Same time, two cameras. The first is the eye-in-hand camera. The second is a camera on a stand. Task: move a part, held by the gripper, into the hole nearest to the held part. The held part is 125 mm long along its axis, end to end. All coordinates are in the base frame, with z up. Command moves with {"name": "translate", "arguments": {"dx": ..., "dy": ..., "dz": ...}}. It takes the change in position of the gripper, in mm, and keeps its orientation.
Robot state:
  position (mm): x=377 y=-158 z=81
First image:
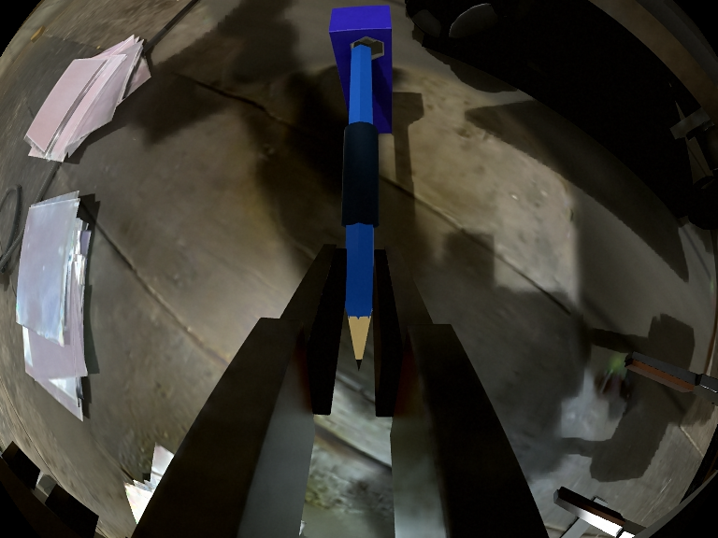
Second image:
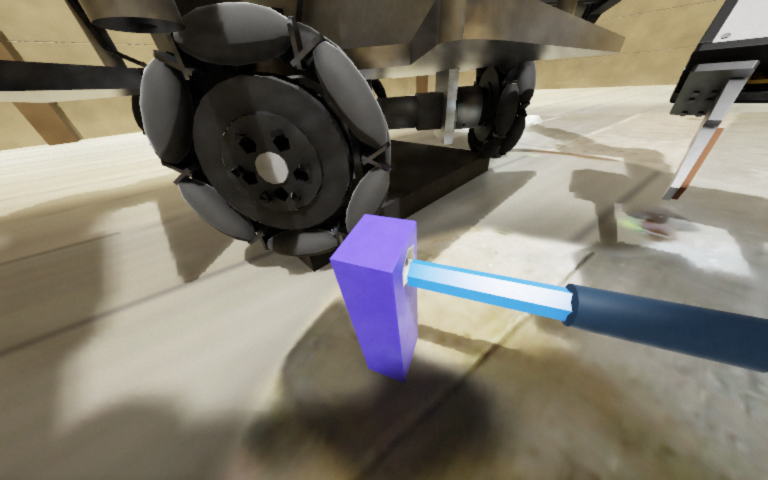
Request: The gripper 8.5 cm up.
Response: {"name": "translate", "arguments": {"dx": 0, "dy": 0, "dz": 85}}
